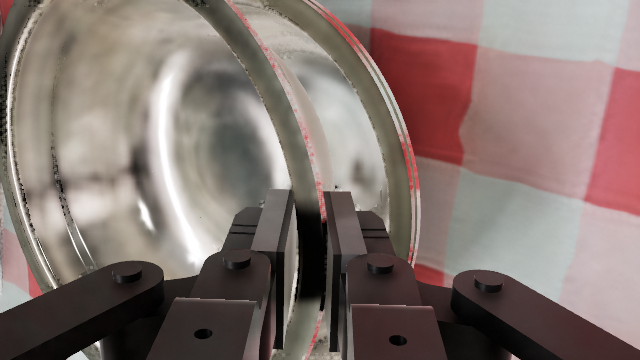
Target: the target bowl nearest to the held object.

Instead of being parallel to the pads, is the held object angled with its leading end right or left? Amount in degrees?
right, 36°
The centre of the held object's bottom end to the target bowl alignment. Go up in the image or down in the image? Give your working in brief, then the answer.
Leading end at (236, 162), target bowl at (236, 182)
Gap along the axis ≈ 2.2 mm
Pushed straight in, it lands at (241, 160)
Its miss has a component of 19.0 px up in the image
Scale that way ≈ 3.03 px/mm
Offset = 19.0 / 3.03 = 6.3 mm
So: down
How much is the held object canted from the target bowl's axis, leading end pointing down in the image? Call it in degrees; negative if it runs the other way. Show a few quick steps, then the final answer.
Leading end at (236, 162)
30 mm back along its center line: (165, 185)
If it were straight, that would be at (165, 186)
The difference has a component of 0.6 px up in the image
At about 3.47 px/mm, that's 0.6 / 3.47 = 0.2 mm
Its rear end leans asin(0.2 / 30) = 0° that way
So: 0
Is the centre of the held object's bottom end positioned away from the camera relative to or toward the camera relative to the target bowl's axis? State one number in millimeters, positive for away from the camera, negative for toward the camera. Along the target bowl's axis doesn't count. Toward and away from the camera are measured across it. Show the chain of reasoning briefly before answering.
Leading end at (236, 162), target bowl at (236, 182)
Gap along the axis ≈ 2.2 mm
Pushed straight in, it lands at (241, 160)
Its miss has a component of 12.4 px toward the camera
Scale that way ≈ 2.1 px/mm
Offset = 12.4 / 2.1 = 5.9 mm
So: -5.9
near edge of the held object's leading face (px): (318, 132)
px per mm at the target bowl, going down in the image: 3.0
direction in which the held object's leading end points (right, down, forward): [0.59, -0.24, 0.77]
